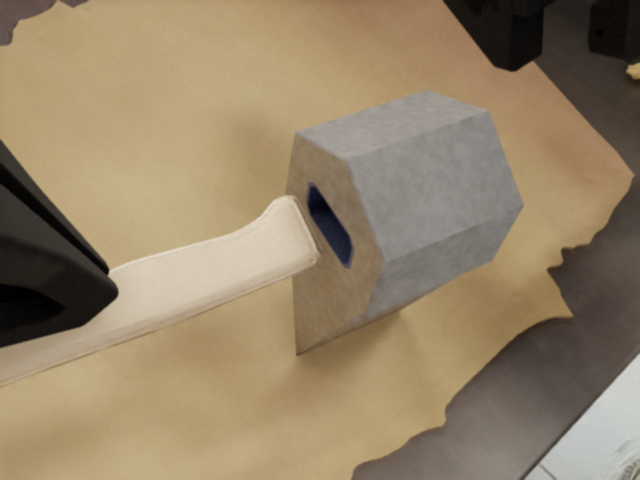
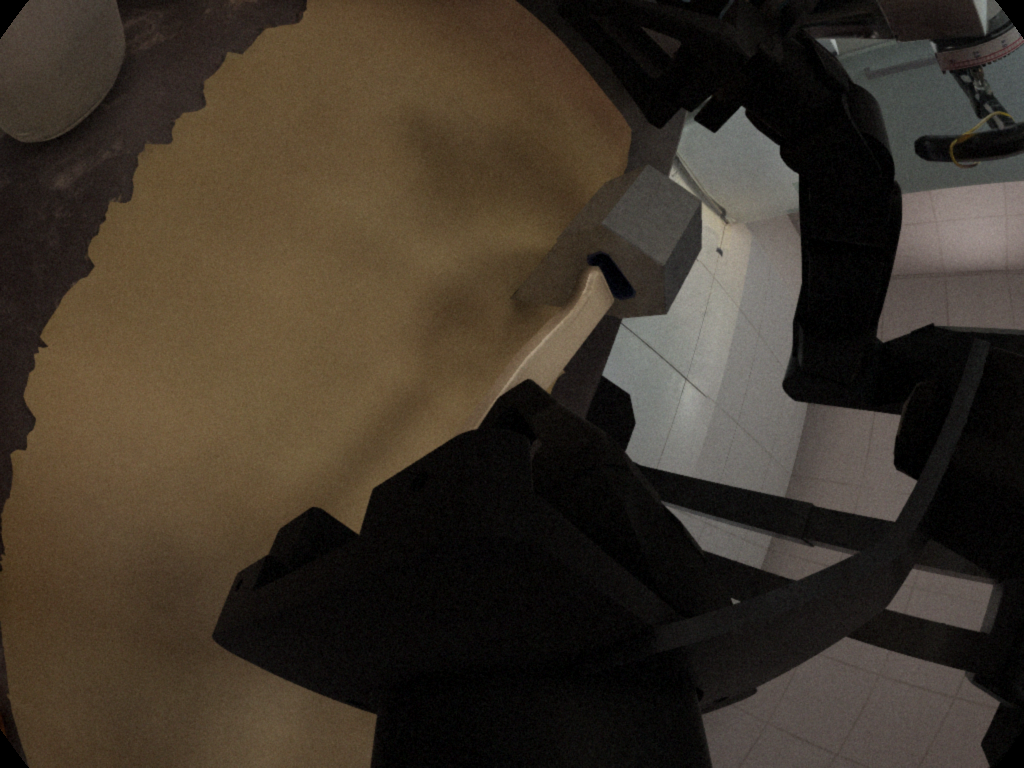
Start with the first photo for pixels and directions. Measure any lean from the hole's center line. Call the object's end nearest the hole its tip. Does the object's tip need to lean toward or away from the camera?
It needs to lean away from the camera.
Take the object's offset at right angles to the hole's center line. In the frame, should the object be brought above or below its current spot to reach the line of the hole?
Below
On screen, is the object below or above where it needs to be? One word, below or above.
above
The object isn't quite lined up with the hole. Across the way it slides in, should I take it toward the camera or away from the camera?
toward
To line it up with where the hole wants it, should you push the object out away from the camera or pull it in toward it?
Pull in
